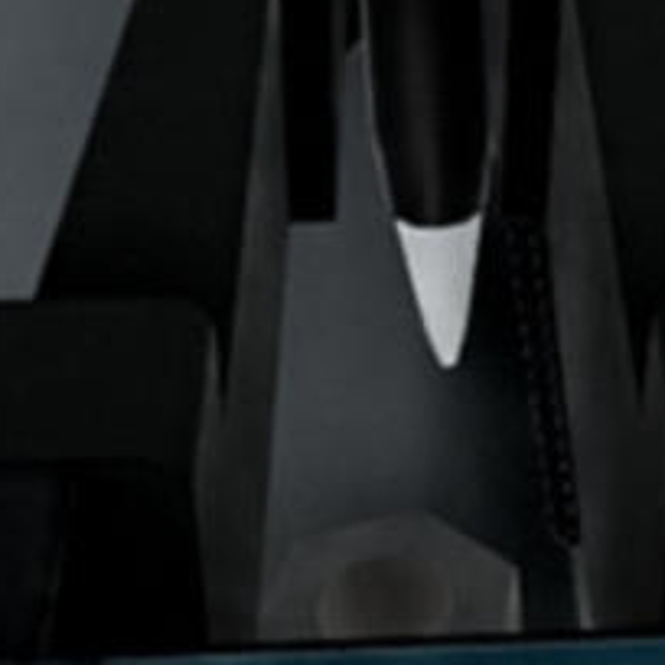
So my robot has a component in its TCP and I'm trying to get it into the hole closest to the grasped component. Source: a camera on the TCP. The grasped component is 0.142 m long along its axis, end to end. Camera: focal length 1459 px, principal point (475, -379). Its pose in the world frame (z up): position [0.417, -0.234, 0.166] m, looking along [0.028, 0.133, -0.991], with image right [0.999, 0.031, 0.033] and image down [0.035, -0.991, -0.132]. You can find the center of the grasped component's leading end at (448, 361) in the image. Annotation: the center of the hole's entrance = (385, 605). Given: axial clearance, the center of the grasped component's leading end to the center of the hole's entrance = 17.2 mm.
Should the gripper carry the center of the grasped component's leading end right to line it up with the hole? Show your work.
Leading end at (448, 361), hole at (385, 605)
Gap along the axis ≈ 17.2 mm
Pushed straight in, it lands at (458, 537)
Its miss has a component of 76.6 px right
Scale that way ≈ 11.37 px/mm
Offset = 76.6 / 11.37 = 6.7 mm
Final answer: no
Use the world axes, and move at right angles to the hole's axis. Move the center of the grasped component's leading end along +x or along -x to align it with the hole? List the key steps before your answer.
Move right ≈ -6.7 mm, along [0.99, 0.10, -0.03]
Move to the far side ≈ -7.0 mm, along [-0.06, 0.24, -0.97]
x: -6.7 × 0.99 + -7.0 × -0.06 = -6.2 mm
Final answer: -x
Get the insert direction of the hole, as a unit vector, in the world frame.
[0.09, -0.97, -0.24]
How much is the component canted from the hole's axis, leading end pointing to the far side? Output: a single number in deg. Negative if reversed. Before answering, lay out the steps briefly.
If it were straight, the component would be seen about 57° from end-on
It's seen about 56° from end-on
Its back end leans 57 - 56 = 1° to the near side, so its leading end points to the far side
Final answer: 1
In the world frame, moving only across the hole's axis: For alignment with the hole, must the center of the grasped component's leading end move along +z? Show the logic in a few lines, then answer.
Move right ≈ -6.7 mm, along [0.99, 0.10, -0.03]
Move to the far side ≈ -7.0 mm, along [-0.06, 0.24, -0.97]
z: -6.7 × -0.03 + -7.0 × -0.97 = 7.0 mm
Final answer: yes
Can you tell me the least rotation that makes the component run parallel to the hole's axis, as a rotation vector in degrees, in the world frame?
[0, 0, 0]
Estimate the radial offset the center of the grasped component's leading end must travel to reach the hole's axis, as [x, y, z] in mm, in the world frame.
[-6.3, -2.3, 7.0]
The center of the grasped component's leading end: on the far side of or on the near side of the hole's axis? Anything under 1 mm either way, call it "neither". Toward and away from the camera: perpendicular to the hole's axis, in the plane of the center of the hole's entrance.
far side
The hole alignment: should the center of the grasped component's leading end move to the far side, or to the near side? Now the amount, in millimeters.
near side, 7.0 mm
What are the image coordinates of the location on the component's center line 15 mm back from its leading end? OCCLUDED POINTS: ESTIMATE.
(437, 203)
